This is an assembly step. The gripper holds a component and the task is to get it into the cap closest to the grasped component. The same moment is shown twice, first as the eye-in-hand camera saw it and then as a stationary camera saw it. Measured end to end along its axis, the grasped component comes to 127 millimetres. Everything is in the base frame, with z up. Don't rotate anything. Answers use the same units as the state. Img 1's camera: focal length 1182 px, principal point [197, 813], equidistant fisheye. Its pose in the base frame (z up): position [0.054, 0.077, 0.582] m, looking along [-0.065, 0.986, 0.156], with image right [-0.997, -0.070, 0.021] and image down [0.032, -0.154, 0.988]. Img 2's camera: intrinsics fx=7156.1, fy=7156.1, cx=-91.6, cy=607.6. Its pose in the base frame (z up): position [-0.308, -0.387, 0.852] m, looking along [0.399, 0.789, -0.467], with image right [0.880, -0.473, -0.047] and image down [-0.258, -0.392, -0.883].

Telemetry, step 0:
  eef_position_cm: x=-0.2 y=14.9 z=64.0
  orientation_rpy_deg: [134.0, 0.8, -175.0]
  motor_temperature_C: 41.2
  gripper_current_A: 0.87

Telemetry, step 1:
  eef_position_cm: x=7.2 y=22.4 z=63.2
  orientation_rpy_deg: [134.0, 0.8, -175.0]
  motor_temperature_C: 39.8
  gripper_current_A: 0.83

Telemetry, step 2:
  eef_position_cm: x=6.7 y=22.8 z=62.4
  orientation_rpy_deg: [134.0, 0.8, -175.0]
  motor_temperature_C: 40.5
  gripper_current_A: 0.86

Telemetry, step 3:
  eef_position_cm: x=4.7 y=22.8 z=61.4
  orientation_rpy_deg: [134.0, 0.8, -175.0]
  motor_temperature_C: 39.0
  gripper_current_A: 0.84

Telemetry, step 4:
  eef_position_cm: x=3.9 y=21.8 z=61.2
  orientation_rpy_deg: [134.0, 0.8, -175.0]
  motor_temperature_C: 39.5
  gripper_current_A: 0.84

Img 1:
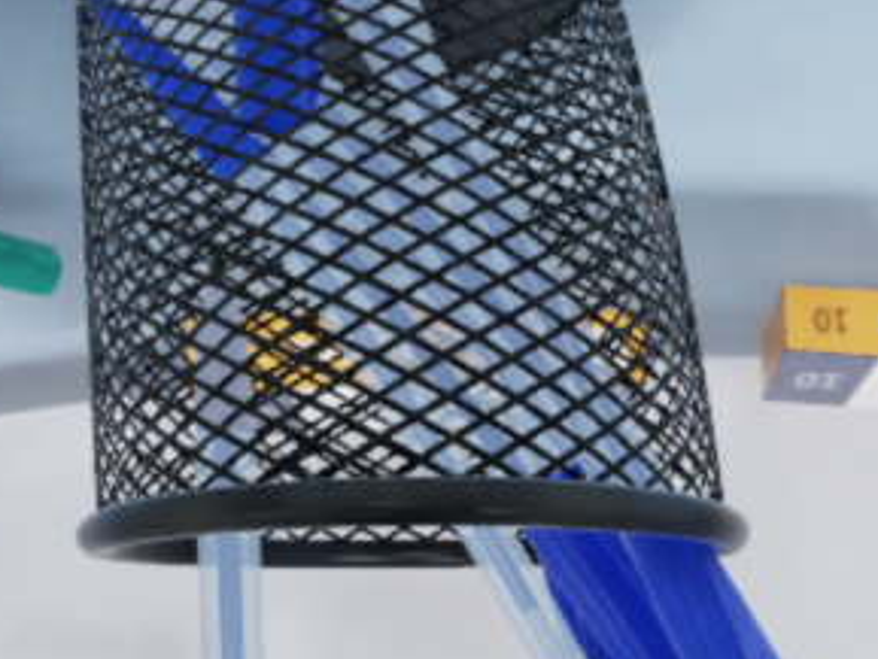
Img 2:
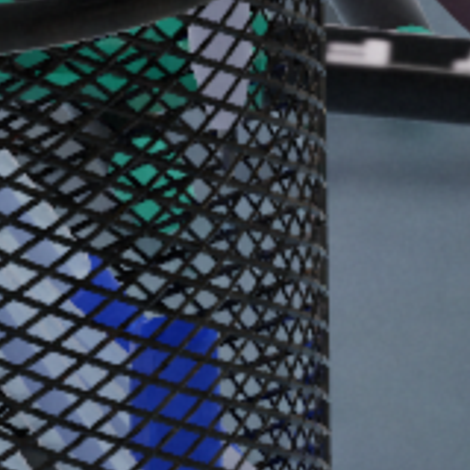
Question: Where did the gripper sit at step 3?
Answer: x=4.7 y=22.8 z=61.4
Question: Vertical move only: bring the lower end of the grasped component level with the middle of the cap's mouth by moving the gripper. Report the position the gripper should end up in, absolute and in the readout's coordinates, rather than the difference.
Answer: x=3.9 y=21.8 z=59.6
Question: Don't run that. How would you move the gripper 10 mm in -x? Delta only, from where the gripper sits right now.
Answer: x=-1.0 y=0.0 z=0.0
